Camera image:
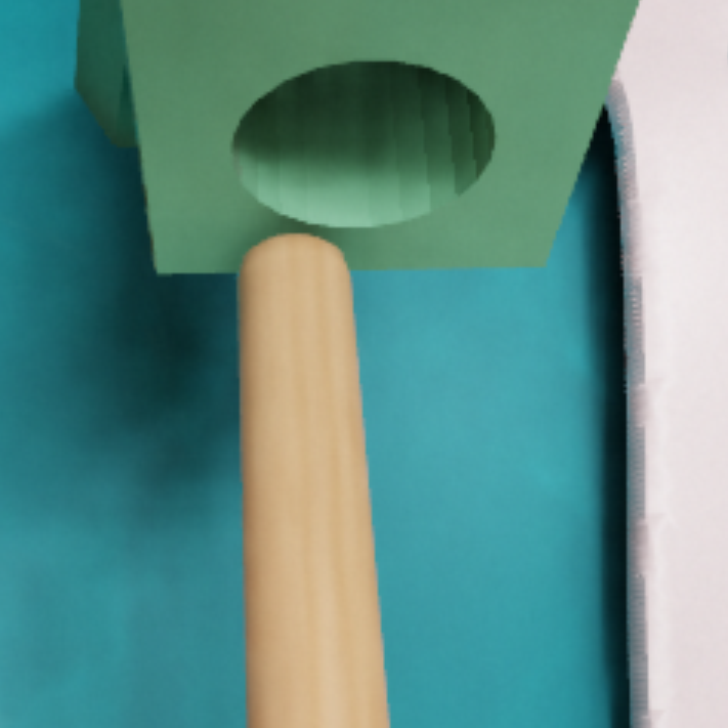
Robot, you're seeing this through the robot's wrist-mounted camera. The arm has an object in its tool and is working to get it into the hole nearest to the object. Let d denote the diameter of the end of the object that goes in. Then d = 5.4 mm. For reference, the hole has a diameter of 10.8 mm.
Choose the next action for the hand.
Move the object 0.33 cm right and 0.55 cm closer to the camera. Then guide it straight in.

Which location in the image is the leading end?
(292, 255)

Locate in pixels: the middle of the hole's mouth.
(363, 151)

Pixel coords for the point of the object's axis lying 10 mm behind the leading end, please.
(303, 460)

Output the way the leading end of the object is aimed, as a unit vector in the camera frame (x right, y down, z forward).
[-0.06, -0.93, 0.35]

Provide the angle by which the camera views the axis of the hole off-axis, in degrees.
53

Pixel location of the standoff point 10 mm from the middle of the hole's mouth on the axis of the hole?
(379, 366)

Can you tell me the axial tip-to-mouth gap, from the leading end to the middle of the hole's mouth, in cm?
0.12

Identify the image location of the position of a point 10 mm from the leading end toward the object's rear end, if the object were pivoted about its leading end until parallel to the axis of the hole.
(302, 458)

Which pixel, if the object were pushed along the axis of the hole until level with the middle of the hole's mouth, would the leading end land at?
(291, 232)
